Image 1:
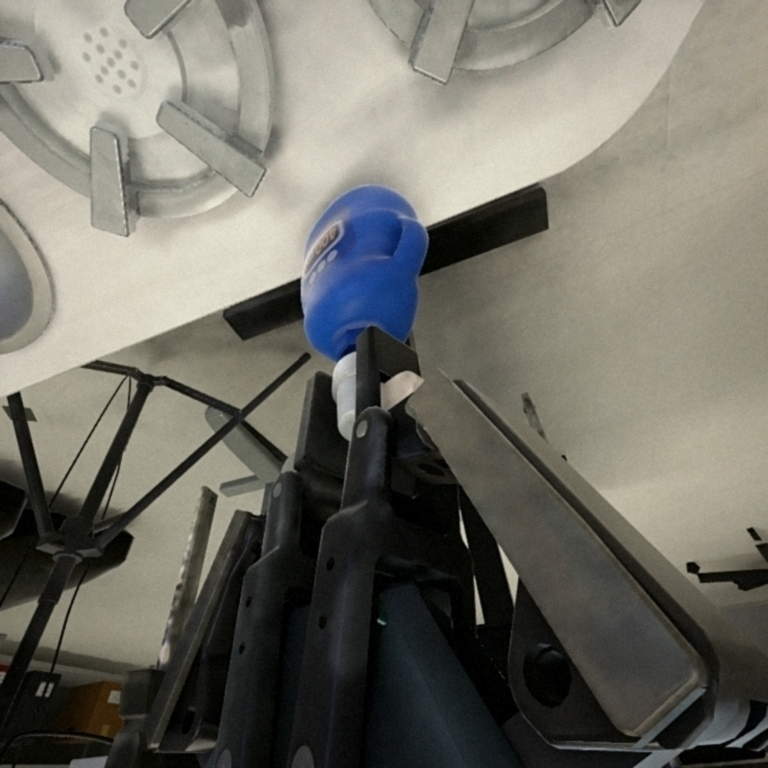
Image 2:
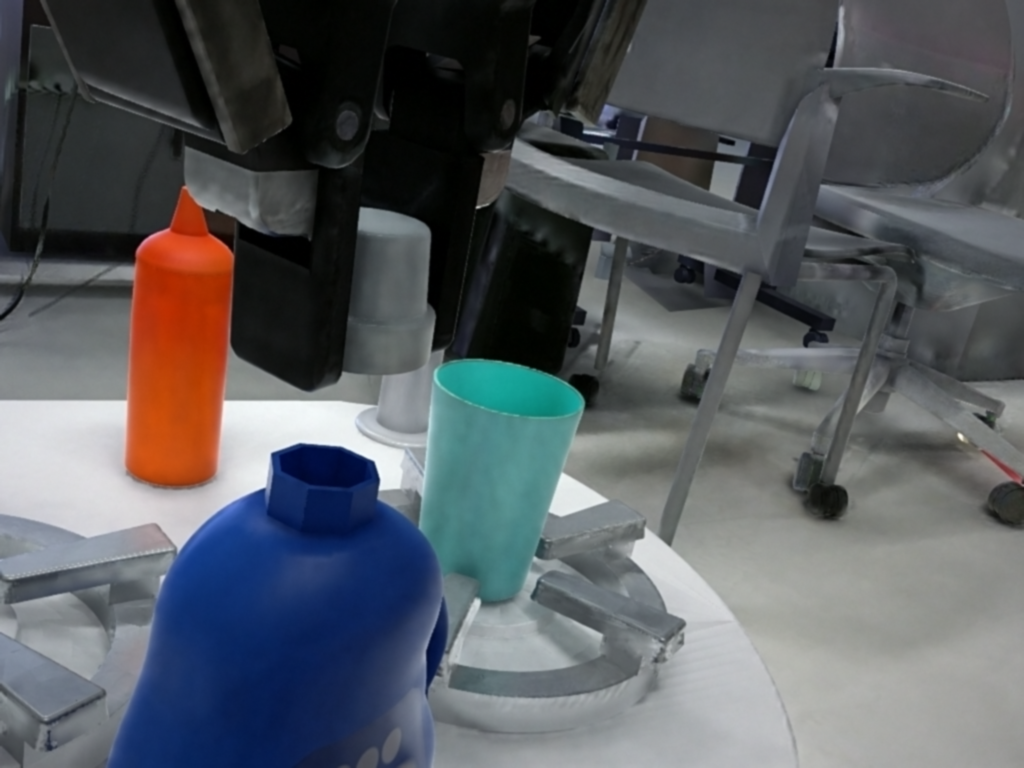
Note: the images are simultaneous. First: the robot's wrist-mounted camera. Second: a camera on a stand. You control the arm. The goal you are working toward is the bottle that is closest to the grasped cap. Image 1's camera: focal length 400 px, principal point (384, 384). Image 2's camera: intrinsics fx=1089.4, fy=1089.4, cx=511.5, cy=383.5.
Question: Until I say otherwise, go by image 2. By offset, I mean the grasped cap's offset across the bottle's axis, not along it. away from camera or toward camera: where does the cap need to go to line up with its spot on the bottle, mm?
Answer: toward camera, 8.7 mm
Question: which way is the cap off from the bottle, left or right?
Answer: right
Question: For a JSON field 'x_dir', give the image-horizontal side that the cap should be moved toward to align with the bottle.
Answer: left
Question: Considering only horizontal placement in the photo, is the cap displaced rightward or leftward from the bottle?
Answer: It's displaced rightward.
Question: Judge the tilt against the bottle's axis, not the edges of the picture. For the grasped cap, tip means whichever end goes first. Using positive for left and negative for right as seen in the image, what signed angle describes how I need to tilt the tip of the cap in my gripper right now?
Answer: 2°
